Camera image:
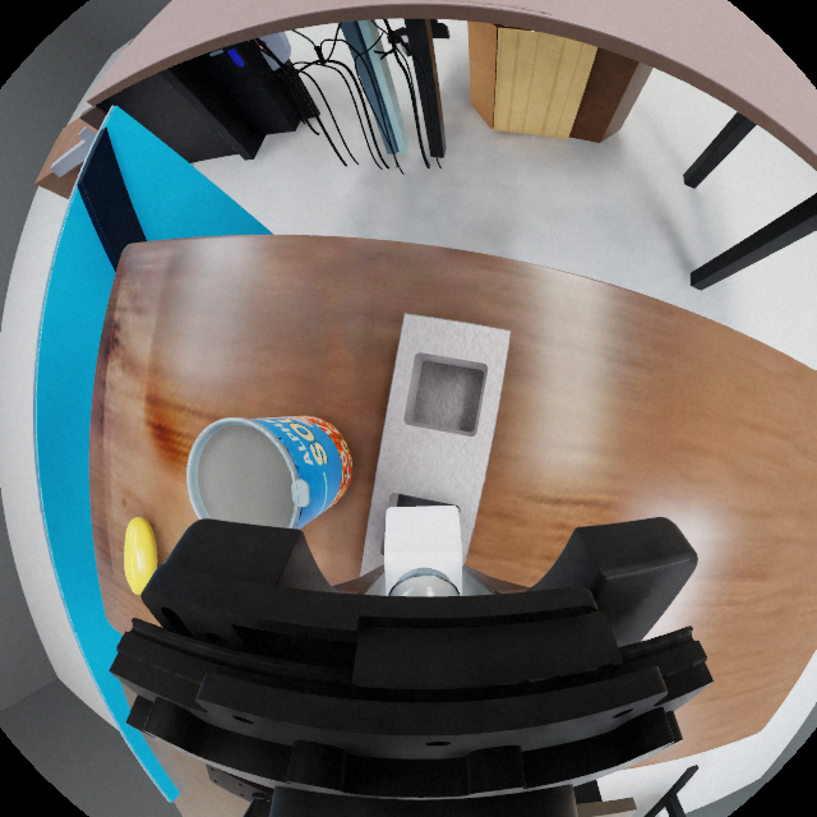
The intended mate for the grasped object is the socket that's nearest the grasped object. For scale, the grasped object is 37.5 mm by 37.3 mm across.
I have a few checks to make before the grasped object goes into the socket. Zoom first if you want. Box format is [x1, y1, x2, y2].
[370, 440, 520, 590]
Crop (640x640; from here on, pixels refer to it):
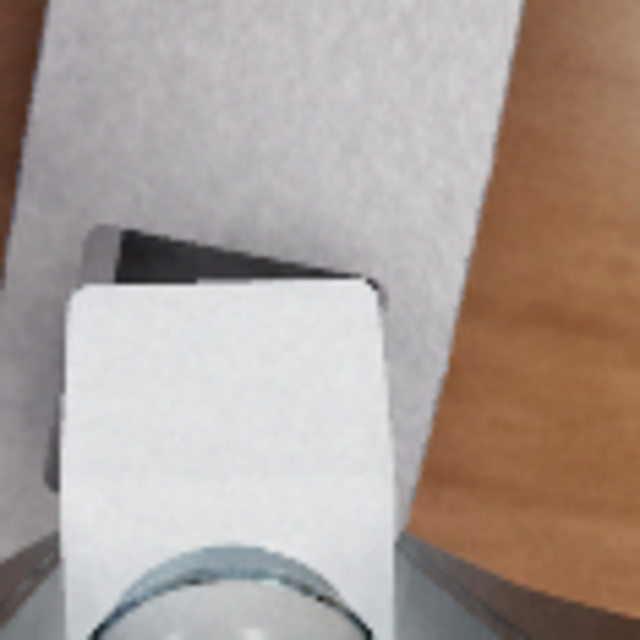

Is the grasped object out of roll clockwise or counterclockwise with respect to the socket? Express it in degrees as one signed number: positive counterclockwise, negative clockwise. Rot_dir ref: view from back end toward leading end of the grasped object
11.7

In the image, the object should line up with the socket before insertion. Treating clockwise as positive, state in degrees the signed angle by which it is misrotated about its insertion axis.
-11.7°

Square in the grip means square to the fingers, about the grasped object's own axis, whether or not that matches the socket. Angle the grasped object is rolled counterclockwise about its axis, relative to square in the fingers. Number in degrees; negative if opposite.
2.0

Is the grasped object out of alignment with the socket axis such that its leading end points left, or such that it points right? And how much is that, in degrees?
left, 7.1°

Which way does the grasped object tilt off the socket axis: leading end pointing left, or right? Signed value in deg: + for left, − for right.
7.1

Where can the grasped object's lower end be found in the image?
(225, 418)

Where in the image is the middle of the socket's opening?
(211, 393)

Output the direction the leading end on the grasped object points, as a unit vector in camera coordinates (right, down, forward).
[0.03, -0.03, 1.00]

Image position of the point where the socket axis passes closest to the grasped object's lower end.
(207, 402)

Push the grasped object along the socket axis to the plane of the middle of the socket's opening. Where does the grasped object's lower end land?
(228, 409)
